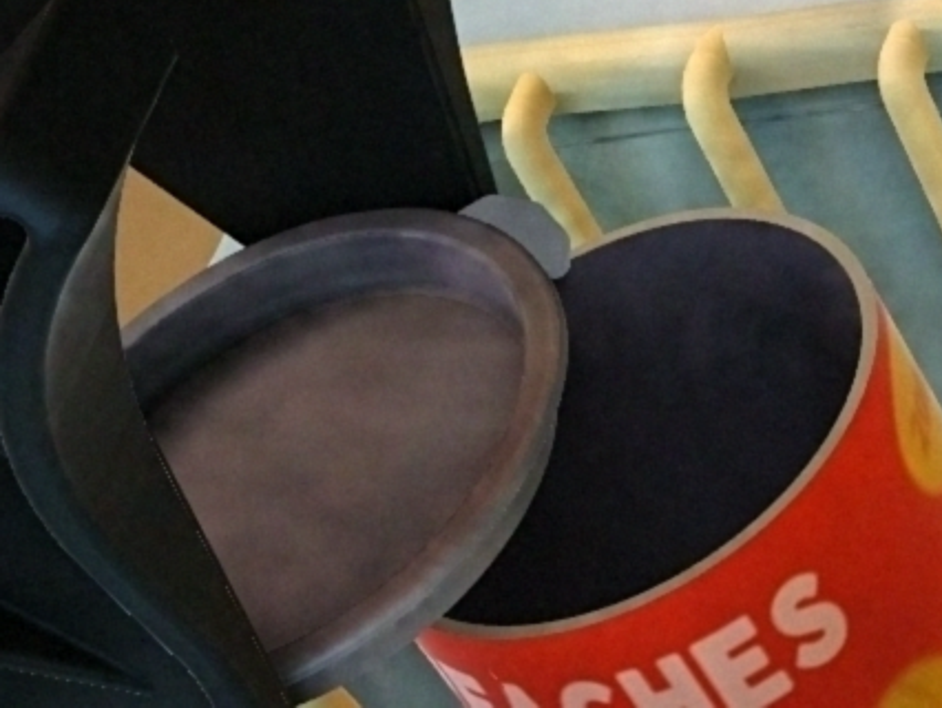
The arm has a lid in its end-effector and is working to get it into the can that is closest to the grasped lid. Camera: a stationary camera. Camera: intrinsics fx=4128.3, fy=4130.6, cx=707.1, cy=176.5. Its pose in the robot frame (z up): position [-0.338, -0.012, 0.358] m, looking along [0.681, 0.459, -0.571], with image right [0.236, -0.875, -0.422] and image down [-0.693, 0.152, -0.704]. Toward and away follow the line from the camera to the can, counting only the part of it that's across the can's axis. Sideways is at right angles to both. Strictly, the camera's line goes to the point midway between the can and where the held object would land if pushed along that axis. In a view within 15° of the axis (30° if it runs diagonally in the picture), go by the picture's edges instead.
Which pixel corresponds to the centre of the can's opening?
(613, 416)
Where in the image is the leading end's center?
(303, 499)
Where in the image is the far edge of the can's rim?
(517, 290)
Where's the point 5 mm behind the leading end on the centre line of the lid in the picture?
(279, 467)
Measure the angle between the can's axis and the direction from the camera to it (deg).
53.0
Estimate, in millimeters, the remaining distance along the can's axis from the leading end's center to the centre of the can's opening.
19.4 mm
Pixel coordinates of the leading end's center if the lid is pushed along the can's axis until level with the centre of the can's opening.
(392, 622)
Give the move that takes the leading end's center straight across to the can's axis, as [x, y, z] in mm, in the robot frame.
[26.1, -19.1, 0.0]
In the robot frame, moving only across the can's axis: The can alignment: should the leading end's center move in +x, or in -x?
+x
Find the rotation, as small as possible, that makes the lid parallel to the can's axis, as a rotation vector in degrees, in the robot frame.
[-1, 2, 0]
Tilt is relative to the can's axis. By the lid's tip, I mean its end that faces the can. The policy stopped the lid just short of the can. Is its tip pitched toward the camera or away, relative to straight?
Its tip is pitched away from the camera.
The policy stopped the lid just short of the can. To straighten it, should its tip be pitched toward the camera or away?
Its tip should be pitched toward the camera.
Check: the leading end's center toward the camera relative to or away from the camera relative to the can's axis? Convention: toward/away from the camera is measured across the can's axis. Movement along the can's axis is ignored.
Toward
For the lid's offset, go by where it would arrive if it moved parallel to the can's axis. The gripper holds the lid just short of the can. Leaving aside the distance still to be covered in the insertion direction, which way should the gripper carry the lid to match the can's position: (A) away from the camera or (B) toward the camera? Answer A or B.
A
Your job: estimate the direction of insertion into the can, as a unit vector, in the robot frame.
[0.00, 0.00, -1.00]
